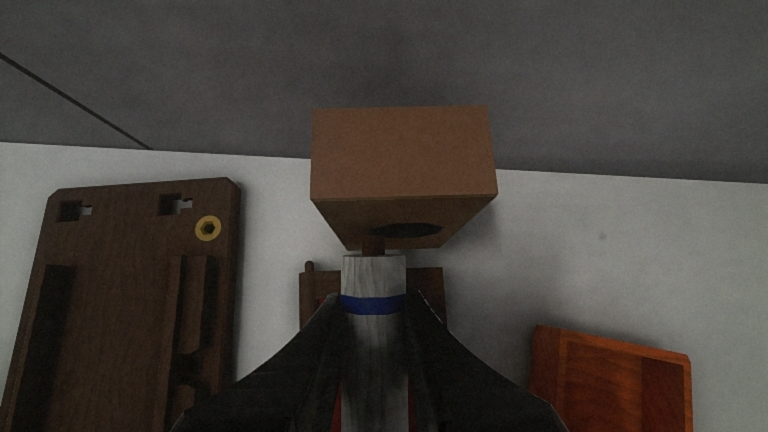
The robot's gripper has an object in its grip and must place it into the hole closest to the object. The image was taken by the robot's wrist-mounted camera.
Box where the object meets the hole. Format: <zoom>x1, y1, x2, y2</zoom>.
<zoom>200, 132, 500, 432</zoom>
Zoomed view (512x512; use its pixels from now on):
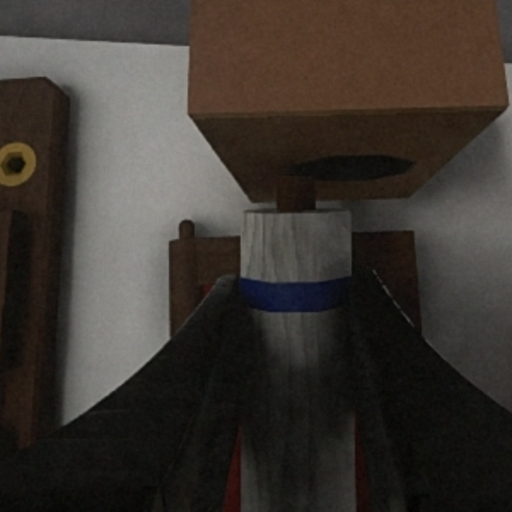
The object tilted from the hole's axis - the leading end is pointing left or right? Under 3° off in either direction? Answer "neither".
neither
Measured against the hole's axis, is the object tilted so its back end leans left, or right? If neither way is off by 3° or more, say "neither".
neither
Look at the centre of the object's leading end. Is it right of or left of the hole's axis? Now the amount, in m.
left, 0.0131 m
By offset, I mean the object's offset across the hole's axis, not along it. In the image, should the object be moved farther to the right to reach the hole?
Yes
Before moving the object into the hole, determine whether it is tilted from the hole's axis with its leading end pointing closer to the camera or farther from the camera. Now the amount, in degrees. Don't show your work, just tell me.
closer, 10°
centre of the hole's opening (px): (352,169)
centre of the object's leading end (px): (295,174)
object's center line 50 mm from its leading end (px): (298,401)
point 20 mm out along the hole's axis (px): (356,256)
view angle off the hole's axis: 78°
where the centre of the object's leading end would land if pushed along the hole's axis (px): (295,168)
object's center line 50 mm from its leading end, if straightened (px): (300,414)
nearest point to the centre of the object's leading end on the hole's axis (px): (352,175)
